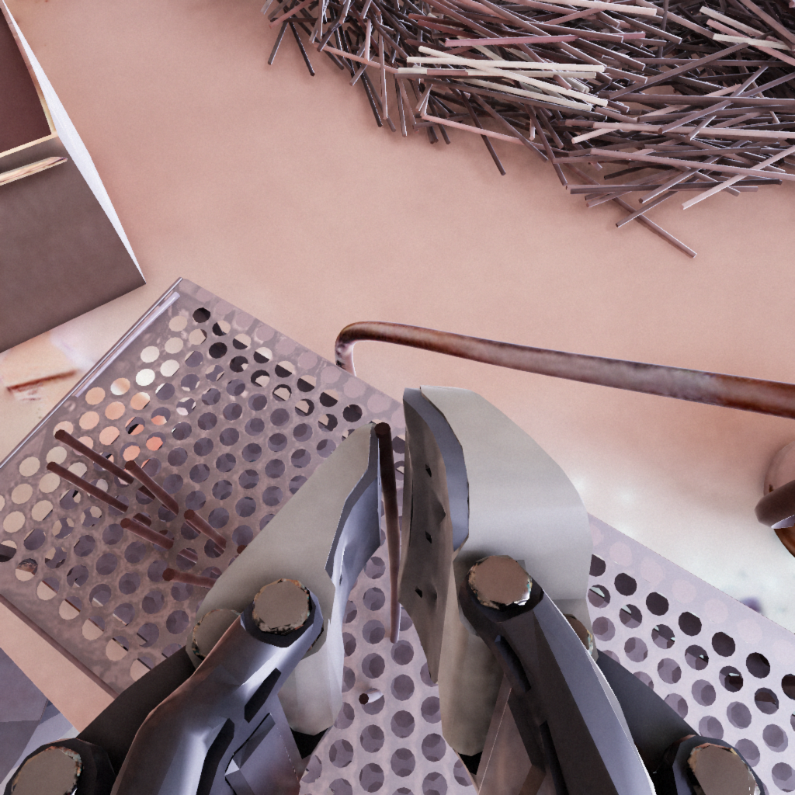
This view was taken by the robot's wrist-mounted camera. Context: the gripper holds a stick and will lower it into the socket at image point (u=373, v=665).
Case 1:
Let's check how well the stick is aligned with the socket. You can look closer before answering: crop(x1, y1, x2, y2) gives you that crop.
crop(330, 580, 440, 690)
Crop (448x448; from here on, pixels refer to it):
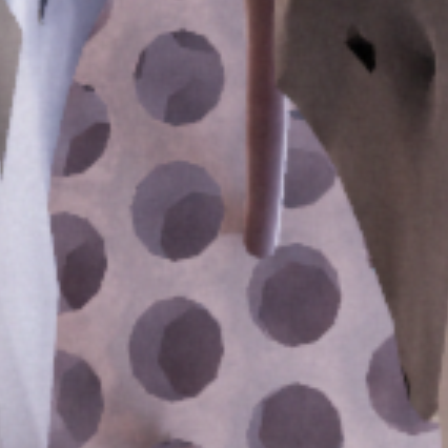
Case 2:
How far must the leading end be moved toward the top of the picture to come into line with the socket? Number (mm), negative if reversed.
-8.1
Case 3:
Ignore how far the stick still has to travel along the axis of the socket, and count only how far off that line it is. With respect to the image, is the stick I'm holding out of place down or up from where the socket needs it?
up
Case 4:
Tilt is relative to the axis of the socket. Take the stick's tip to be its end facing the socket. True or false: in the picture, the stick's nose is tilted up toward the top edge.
False
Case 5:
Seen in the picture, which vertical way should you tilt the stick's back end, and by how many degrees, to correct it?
Down, 16°
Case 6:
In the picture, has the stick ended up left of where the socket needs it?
No
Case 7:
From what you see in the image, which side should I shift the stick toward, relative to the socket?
The left
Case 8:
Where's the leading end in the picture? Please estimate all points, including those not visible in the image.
(260, 241)
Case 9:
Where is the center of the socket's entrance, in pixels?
(175, 348)
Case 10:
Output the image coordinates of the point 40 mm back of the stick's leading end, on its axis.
(250, 50)
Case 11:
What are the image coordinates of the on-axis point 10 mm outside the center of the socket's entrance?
(168, 347)
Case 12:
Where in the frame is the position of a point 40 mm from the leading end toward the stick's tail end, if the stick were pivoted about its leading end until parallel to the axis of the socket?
(245, 212)
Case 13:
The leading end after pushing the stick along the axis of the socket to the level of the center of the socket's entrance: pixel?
(262, 243)
